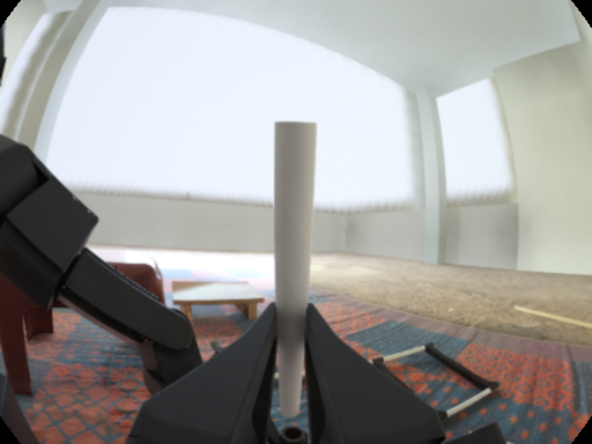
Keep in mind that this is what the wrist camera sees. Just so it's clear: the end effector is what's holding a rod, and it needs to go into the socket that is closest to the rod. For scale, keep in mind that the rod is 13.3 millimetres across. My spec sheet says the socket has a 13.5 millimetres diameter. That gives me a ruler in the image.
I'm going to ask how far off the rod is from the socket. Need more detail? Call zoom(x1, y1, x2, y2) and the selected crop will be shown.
zoom(230, 324, 350, 444)
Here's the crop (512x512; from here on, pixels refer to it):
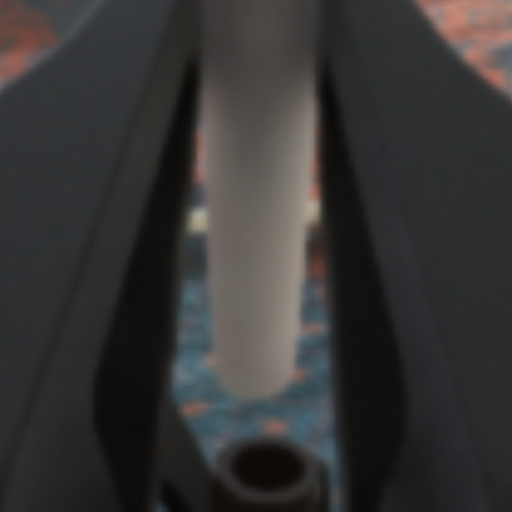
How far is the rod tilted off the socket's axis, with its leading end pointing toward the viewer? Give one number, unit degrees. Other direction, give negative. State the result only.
-24.5
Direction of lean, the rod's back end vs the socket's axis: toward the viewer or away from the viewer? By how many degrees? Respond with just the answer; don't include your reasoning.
24.5 deg toward
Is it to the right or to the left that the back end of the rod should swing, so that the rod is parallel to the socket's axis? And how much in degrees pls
0.5 deg right
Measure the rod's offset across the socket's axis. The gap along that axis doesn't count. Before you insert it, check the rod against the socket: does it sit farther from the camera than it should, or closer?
Closer
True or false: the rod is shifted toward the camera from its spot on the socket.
True
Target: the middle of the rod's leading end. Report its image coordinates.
x=254, y=366
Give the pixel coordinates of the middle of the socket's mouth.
x=267, y=467
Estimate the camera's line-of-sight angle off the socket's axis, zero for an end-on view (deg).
42.9
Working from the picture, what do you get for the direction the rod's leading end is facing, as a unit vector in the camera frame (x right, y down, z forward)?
[-0.02, 0.93, 0.37]
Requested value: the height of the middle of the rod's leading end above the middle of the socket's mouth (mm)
31
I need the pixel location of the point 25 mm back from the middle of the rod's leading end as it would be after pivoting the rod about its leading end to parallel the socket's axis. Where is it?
x=260, y=255
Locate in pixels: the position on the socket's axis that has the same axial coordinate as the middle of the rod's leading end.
x=275, y=354
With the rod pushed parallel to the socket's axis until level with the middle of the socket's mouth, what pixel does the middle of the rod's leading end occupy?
x=248, y=479
